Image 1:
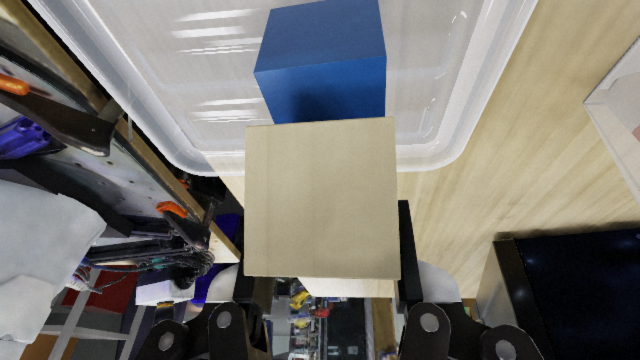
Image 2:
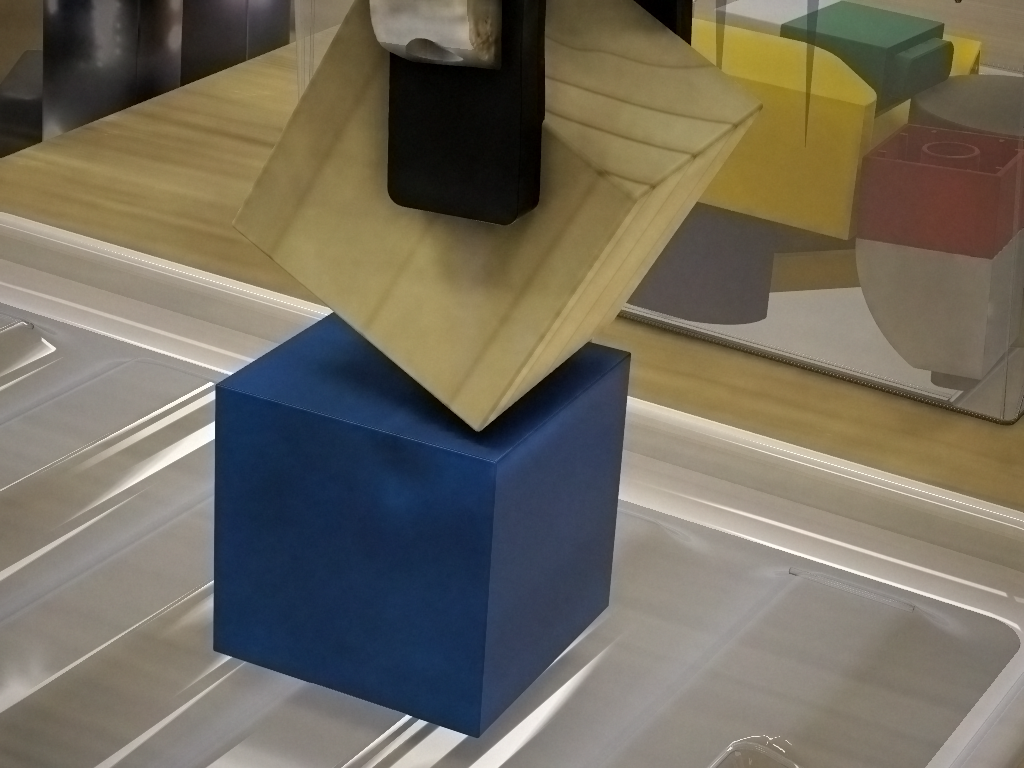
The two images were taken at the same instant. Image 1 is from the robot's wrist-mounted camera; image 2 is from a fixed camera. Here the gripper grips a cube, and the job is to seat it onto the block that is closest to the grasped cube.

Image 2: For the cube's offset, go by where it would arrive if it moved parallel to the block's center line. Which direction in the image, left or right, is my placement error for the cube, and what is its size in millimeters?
Left, 0.8 mm

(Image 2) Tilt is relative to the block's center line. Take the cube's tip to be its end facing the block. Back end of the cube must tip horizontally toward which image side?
Left

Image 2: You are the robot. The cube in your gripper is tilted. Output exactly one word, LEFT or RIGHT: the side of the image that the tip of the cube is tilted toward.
LEFT

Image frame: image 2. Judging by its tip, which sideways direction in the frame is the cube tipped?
Left

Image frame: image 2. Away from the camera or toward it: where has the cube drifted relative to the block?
Away from it

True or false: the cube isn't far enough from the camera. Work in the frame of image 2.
False

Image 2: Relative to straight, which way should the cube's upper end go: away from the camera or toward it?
Its upper end should go away from the camera.

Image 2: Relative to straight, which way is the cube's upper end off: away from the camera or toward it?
Its upper end is off toward the camera.

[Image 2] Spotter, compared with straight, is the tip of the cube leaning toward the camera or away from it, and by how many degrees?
Away from the camera, 15°
